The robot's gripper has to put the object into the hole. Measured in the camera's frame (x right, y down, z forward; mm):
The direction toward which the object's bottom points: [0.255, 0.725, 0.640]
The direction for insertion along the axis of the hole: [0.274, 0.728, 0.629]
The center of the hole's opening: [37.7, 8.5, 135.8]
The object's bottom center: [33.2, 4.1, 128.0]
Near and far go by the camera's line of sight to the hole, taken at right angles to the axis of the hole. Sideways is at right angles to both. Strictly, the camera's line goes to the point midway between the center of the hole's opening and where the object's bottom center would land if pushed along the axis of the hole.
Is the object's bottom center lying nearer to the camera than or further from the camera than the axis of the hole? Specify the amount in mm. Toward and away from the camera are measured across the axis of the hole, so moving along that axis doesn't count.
Nearer, 3.2 mm
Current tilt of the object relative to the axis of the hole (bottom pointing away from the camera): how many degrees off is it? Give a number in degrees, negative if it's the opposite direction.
0.4
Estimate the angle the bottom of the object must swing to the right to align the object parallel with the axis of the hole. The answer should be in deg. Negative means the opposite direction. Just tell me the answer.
1.2
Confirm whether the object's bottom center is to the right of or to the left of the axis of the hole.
Left
